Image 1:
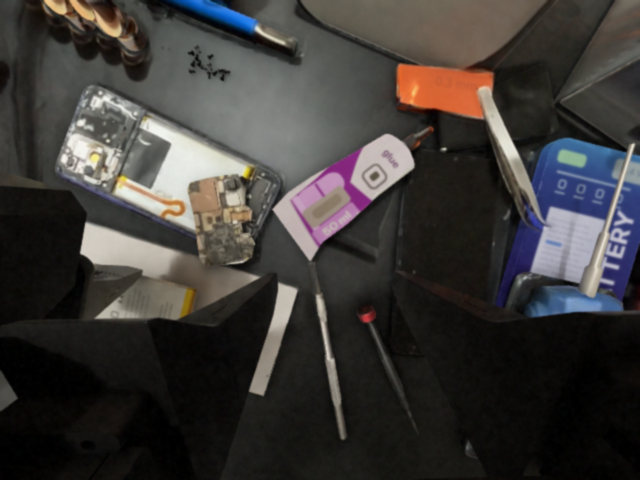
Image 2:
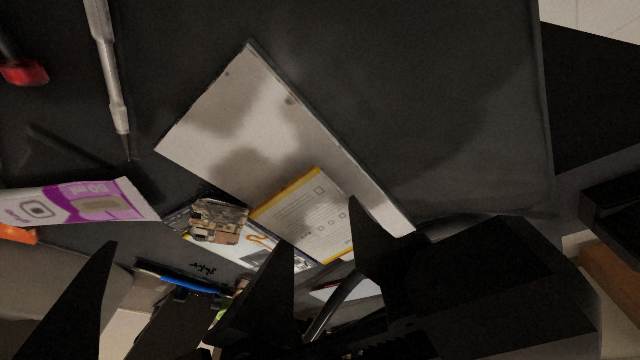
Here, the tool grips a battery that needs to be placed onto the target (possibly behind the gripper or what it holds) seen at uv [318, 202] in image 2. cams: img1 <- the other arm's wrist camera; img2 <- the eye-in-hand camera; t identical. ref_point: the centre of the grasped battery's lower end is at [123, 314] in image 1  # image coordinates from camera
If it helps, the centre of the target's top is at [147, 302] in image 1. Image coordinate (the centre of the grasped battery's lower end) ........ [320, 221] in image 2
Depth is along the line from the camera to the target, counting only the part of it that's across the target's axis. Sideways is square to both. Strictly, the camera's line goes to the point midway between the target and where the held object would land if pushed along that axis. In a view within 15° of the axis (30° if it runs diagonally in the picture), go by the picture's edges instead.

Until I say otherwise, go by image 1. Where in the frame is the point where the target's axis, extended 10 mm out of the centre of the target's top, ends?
[136, 307]

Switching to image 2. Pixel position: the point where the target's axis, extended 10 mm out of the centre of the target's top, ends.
[318, 211]

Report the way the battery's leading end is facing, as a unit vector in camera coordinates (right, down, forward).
[-0.06, -0.61, 0.79]

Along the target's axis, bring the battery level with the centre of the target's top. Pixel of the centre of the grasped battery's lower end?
[319, 201]

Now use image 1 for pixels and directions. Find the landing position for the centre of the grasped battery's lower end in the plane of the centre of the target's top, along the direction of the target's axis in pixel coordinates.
[146, 304]

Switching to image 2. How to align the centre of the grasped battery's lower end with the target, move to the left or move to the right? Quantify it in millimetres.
Left, 1.0 mm

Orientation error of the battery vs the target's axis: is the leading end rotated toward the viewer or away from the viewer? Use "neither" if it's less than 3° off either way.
Away

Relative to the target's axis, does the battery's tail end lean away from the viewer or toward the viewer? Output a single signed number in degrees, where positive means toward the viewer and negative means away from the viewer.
7.2

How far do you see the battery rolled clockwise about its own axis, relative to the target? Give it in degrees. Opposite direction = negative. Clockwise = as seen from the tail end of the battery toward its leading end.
-0.5

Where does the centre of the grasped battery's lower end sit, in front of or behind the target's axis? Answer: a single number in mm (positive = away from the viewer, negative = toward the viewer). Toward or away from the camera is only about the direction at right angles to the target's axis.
-0.5

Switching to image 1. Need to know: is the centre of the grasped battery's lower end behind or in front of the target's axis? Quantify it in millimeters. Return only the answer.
Behind, 0.8 mm

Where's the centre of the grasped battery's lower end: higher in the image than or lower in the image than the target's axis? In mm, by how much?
Lower, 0.7 mm
